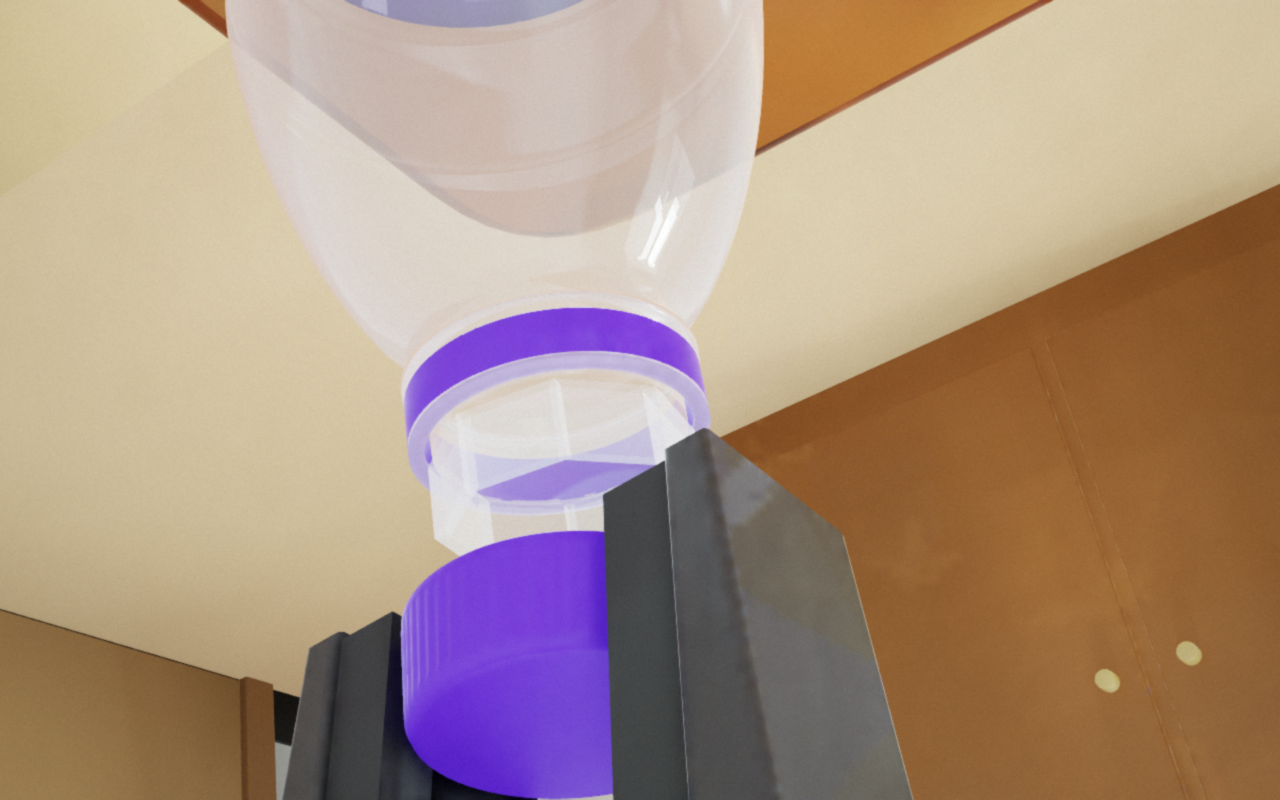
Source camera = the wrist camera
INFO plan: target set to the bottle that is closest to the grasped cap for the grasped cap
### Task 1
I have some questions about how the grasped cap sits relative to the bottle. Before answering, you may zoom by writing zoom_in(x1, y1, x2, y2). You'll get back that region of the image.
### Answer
zoom_in(160, 260, 700, 800)
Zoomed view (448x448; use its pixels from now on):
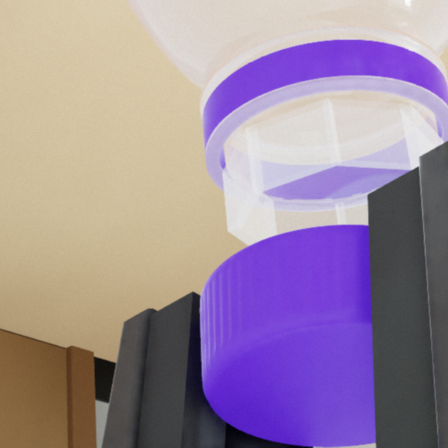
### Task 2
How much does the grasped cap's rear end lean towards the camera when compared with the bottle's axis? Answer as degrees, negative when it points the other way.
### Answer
8
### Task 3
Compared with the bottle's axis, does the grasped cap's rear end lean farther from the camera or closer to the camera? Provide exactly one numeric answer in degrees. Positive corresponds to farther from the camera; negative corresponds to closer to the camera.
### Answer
-8
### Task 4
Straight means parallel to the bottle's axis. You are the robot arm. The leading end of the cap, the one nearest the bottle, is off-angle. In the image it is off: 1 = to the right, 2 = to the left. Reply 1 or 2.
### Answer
1
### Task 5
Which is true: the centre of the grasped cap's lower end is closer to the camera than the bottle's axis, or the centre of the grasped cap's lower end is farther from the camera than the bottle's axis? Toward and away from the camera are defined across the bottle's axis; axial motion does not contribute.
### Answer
farther
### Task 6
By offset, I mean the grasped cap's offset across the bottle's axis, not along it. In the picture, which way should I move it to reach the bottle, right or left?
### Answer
right
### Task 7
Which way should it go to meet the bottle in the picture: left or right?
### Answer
Right
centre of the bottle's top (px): [342, 214]
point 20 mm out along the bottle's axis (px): [365, 373]
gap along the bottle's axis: 8.8 mm
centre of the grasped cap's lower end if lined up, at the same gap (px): [351, 282]
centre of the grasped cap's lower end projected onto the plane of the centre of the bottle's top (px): [328, 235]
